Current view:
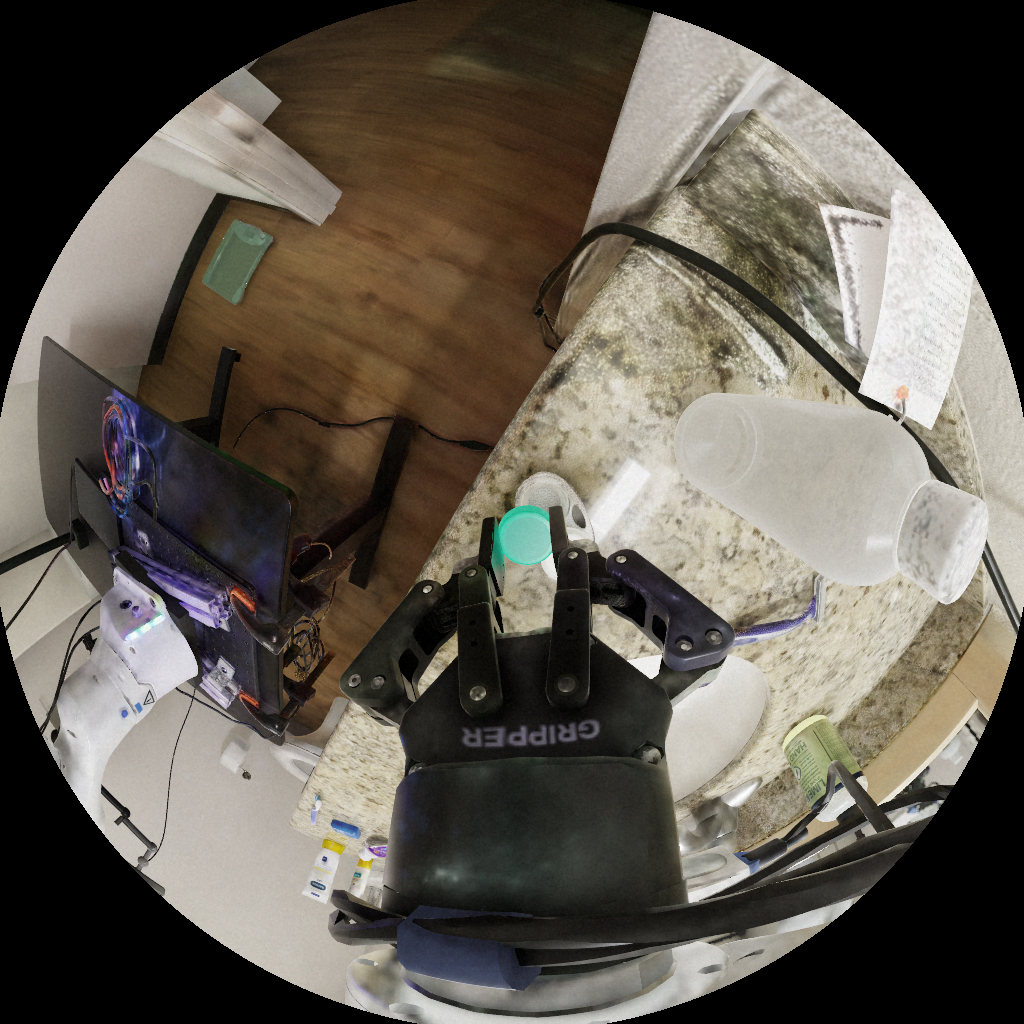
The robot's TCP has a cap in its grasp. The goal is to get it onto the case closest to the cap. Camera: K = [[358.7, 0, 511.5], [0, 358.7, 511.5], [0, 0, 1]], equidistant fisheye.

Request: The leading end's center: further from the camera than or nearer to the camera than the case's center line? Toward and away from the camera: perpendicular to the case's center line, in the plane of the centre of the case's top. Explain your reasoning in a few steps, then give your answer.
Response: Leading end at [527, 533], case at [544, 505]
Gap along the axis ≈ 4.6 mm
Pushed straight on, it lands at [527, 529]
Its miss has a component of 24.5 px further from the camera
Scale that way ≈ 1.76 px/mm
Offset = 24.5 / 1.76 = 13.9 mm
=> Further
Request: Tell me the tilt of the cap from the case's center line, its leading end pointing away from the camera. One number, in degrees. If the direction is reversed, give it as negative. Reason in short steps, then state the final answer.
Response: If it were straight, the cap would be seen about 22° from end-on
It's seen about 22° from end-on
Its tail end leans 22 - 22 = 0°
=> 0
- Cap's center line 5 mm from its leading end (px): [527, 536]
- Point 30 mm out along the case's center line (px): [546, 525]
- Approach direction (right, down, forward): [0.06, -0.32, 0.94]
